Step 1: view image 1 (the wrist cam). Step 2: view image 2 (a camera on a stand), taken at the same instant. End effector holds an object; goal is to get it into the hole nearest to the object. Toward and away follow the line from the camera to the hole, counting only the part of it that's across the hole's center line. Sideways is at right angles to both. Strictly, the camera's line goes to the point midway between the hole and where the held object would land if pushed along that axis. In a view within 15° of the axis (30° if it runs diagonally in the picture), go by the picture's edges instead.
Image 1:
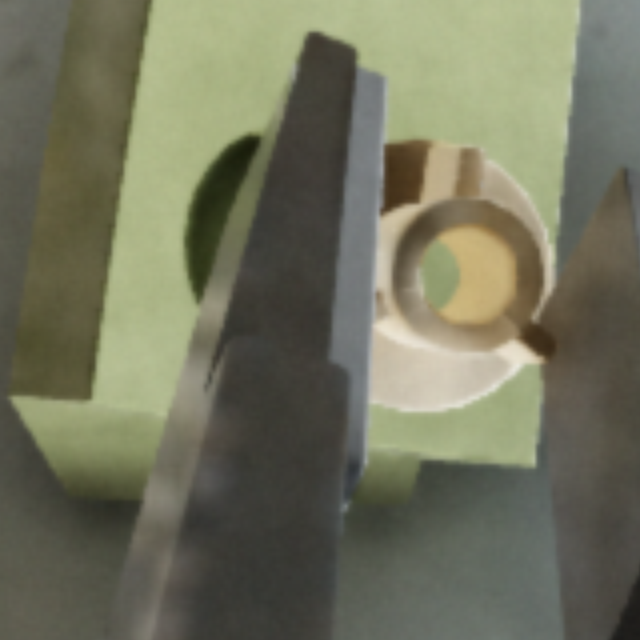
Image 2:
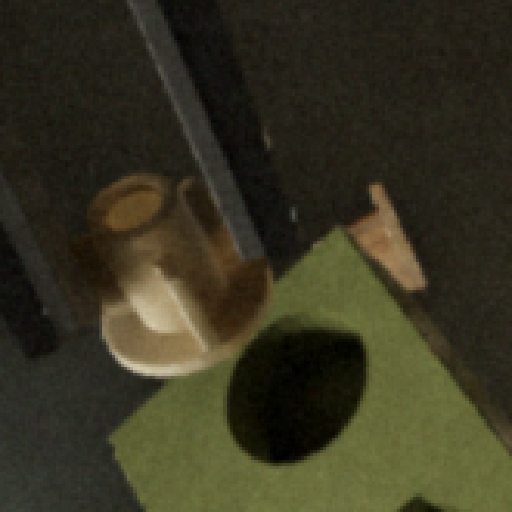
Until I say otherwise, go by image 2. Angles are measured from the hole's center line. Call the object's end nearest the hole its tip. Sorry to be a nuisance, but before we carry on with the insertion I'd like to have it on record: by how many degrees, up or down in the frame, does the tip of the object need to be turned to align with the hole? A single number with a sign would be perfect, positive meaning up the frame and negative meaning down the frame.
+19°
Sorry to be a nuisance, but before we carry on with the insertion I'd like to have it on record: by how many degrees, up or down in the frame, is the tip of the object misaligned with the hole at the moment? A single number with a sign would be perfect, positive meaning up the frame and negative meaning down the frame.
-19°
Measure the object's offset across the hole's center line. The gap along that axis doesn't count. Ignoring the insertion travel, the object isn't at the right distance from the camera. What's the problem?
It's too far from the camera.
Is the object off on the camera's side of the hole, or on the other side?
the other side
